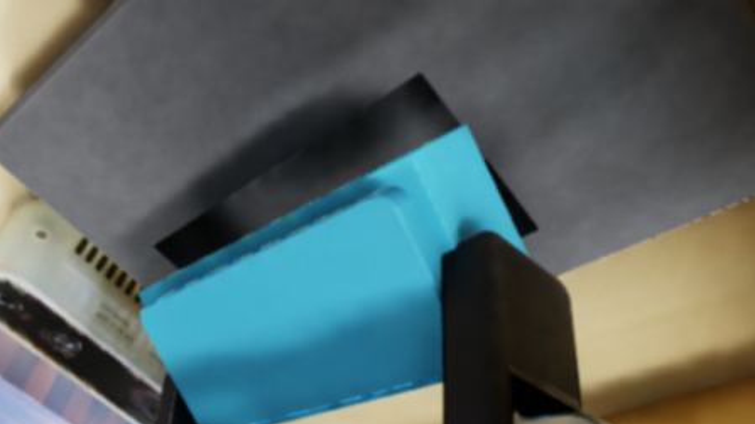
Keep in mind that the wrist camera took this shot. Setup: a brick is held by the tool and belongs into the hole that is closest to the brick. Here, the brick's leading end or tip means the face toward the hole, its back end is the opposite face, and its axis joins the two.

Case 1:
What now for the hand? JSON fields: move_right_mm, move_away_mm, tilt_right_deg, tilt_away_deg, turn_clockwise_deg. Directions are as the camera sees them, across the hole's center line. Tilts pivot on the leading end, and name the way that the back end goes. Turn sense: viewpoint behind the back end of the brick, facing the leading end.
{"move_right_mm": -6.5, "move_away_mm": 2.8, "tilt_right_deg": 23, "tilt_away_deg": 12, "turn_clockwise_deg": -1}
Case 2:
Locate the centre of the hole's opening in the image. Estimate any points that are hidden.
x=330, y=238
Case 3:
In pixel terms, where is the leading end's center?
x=355, y=280
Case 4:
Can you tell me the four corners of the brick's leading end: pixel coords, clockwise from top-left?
x=204, y=257, x=466, y=122, x=554, y=309, x=276, y=391
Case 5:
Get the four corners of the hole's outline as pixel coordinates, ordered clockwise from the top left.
x=152, y=246, x=420, y=71, x=539, y=229, x=270, y=350
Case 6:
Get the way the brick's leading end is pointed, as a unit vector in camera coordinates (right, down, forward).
[0.53, -0.39, 0.76]
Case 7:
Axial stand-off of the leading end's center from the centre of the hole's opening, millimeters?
12.3 mm
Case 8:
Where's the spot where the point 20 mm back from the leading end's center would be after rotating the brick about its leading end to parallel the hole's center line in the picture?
x=333, y=363
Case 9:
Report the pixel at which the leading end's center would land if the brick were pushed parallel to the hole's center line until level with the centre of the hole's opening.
x=366, y=236
